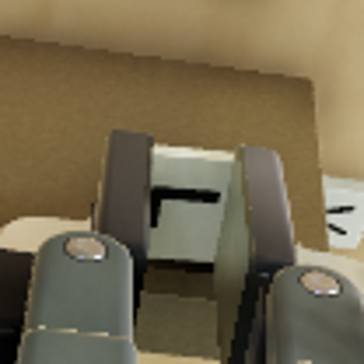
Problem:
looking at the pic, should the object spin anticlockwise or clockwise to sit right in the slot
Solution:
clockwise
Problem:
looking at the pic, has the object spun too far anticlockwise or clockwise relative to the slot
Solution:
anticlockwise
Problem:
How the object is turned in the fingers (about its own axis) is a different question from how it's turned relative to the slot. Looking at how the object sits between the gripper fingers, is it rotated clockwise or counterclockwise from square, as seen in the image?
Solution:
Counterclockwise
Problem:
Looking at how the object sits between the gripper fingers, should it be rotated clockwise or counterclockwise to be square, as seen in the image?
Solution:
Clockwise
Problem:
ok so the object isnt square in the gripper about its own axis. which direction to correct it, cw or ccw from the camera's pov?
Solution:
cw
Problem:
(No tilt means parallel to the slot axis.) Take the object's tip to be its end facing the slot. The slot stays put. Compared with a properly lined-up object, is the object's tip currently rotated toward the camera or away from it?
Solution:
The tip is rotated 20° toward the camera.
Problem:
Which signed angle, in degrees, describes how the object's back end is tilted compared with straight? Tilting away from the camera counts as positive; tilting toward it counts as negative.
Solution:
+20°
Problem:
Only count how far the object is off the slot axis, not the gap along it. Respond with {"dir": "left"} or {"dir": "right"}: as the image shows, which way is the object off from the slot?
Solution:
{"dir": "left"}
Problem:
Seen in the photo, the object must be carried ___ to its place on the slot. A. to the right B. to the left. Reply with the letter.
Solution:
A
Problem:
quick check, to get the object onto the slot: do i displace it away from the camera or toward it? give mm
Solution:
away from the camera, 3.7 mm
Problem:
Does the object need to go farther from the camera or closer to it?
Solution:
Farther from the camera, by 3.7 mm.
